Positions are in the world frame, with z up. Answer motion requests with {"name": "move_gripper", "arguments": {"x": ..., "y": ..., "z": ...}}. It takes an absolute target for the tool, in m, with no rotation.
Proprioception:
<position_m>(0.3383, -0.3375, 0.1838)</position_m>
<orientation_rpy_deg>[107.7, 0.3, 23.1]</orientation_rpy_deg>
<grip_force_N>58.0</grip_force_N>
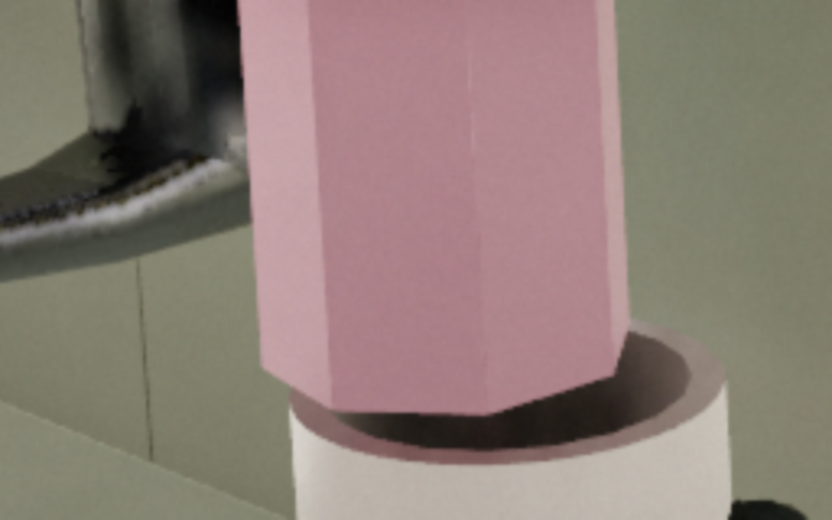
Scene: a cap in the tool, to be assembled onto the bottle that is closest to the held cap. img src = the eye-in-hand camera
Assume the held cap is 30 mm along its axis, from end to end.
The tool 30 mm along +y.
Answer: {"name": "move_gripper", "arguments": {"x": 0.3383, "y": -0.3075, "z": 0.1838}}

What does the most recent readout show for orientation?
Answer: [107.7, 0.3, 23.1]

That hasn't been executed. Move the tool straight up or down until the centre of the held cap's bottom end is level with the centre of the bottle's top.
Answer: {"name": "move_gripper", "arguments": {"x": 0.3383, "y": -0.3375, "z": 0.1791}}
